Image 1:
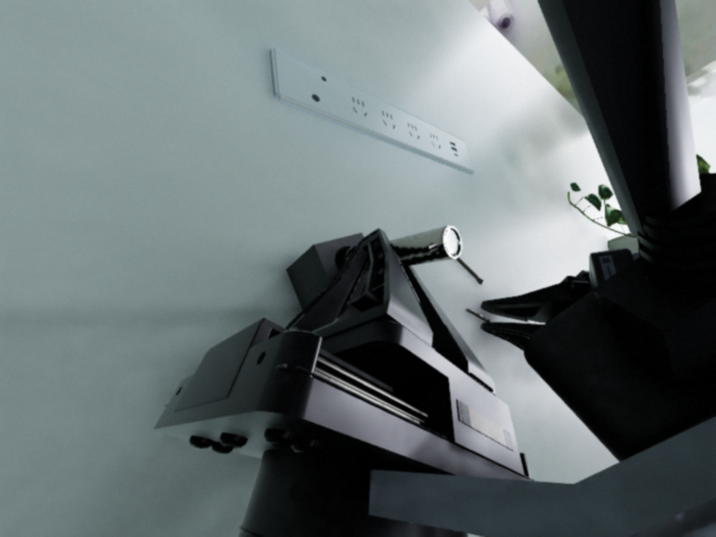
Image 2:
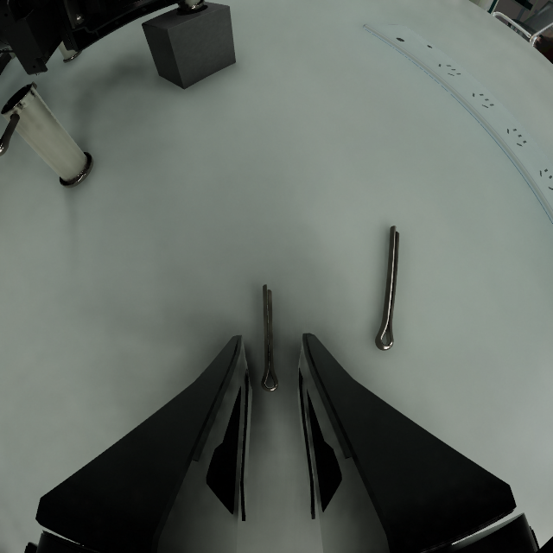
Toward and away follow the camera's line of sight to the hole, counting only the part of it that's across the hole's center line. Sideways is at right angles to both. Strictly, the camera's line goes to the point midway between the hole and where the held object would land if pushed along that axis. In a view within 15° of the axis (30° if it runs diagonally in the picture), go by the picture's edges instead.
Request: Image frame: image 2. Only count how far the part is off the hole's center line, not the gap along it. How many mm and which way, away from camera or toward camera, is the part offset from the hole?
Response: 2.3 mm toward the camera.
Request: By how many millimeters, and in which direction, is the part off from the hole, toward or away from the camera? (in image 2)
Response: 2.3 mm toward the camera
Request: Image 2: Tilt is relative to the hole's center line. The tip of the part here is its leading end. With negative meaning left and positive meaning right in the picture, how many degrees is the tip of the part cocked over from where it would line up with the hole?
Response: 10.6°
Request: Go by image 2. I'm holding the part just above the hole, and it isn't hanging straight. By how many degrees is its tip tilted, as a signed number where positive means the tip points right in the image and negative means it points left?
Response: 10.6°
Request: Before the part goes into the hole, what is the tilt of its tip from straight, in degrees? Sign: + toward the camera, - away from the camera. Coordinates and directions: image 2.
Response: -6.6°
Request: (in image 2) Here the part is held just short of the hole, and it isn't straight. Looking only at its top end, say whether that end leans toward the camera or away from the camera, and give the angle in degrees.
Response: Toward the camera, 6.6°
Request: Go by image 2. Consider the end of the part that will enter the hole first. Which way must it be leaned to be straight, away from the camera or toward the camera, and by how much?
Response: Toward the camera, 6.6°
